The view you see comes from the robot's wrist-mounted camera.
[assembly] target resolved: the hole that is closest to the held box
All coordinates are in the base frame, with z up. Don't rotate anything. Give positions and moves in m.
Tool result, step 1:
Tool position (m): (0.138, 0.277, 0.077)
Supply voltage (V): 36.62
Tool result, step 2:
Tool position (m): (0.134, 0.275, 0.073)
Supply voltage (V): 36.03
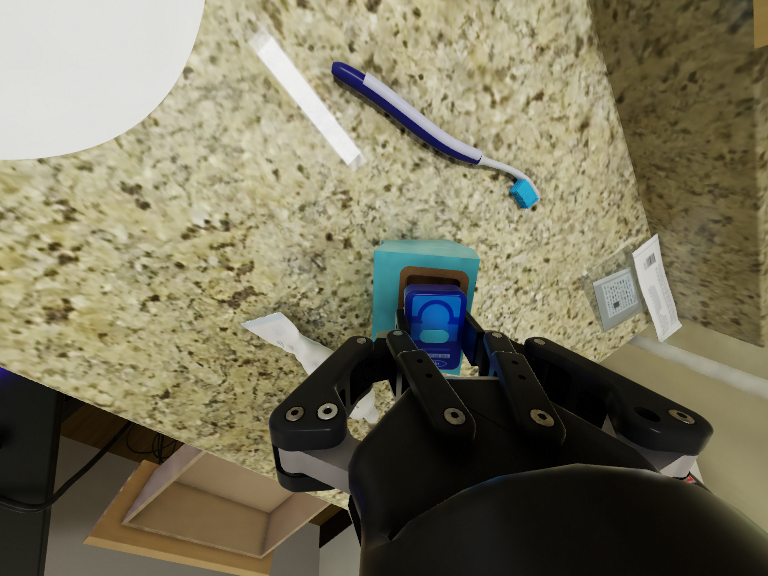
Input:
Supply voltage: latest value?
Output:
36.03 V
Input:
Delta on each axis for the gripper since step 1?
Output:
(-0.004, -0.002, -0.004)
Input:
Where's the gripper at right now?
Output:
(0.134, 0.275, 0.073)
